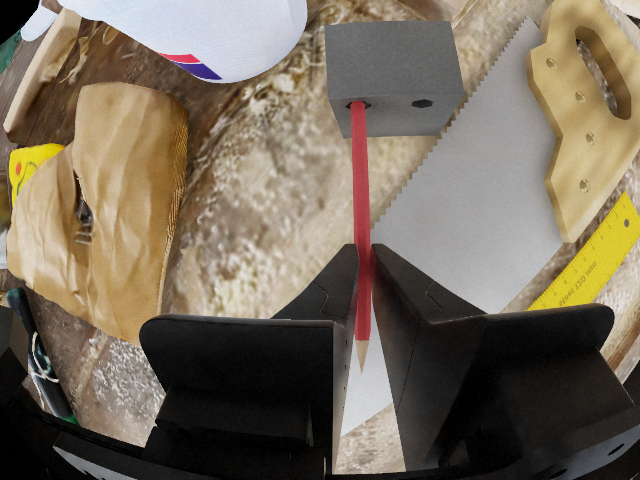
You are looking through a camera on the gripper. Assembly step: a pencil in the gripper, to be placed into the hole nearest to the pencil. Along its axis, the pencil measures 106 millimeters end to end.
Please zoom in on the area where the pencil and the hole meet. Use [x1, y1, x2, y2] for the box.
[310, 70, 410, 170]
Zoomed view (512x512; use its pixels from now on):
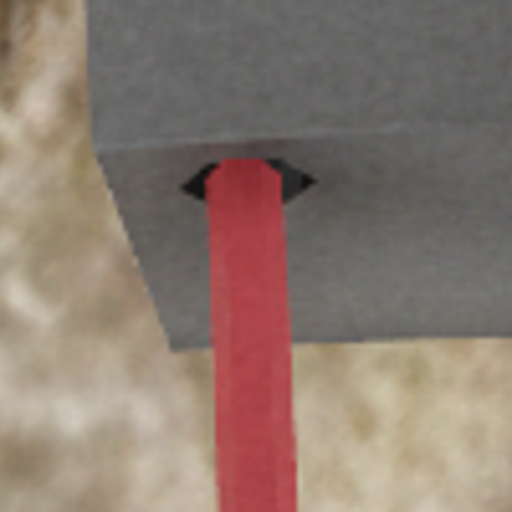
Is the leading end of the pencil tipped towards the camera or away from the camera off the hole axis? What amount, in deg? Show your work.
If it were straight, the pencil would be seen about 68° from end-on
It's seen about 58° from end-on
Its back end leans 68 - 58 = 10° towards the camera, so its leading end points away from the camera
Answer: 10° away
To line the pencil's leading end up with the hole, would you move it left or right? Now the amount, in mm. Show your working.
Leading end at (243, 177), hole at (248, 184)
Gap along the axis ≈ 0.6 mm
Pushed straight in, it lands at (243, 170)
Its miss has a component of 3.8 px left
Scale that way ≈ 12.27 px/mm
Offset = 3.8 / 12.27 = 0.3 mm
Answer: 0.3 mm right
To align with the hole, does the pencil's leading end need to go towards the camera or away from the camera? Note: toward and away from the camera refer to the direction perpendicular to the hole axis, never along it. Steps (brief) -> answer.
Leading end at (243, 177), hole at (248, 184)
Gap along the axis ≈ 0.6 mm
Pushed straight in, it lands at (243, 170)
Its miss has a component of 14.5 px towards the camera
Scale that way ≈ 4.43 px/mm
Offset = 14.5 / 4.43 = 3.3 mm
Answer: Away
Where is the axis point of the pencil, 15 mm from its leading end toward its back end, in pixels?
(251, 339)
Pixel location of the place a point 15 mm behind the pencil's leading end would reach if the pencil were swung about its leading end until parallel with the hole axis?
(254, 352)
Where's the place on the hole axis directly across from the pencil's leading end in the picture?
(248, 191)
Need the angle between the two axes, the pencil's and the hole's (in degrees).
11
